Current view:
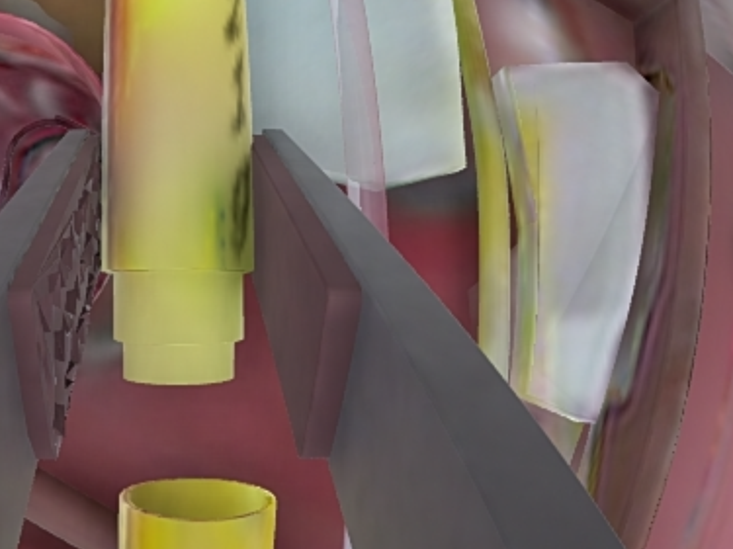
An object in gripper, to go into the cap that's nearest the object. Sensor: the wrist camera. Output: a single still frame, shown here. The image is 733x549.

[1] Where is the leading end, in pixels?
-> (178, 376)
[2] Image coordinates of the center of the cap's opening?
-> (198, 498)
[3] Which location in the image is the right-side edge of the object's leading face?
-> (233, 376)
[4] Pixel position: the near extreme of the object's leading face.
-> (177, 384)
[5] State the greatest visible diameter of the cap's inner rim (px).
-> 136 px
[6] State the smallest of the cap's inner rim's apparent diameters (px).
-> 39 px
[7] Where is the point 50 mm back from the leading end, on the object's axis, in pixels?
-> (176, 68)
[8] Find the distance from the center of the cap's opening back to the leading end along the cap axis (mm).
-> 19 mm
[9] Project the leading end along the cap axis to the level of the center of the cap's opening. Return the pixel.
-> (175, 492)
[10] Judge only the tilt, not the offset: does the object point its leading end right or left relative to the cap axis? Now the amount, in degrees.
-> right, 1°
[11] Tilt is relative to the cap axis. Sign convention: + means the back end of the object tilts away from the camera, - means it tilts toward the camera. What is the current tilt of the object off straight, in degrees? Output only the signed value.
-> -3
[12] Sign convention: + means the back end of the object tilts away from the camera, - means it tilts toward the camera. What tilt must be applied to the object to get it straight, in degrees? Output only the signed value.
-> +3
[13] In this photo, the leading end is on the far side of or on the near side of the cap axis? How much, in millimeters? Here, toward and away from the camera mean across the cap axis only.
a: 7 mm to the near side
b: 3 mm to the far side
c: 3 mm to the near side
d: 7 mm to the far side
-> b
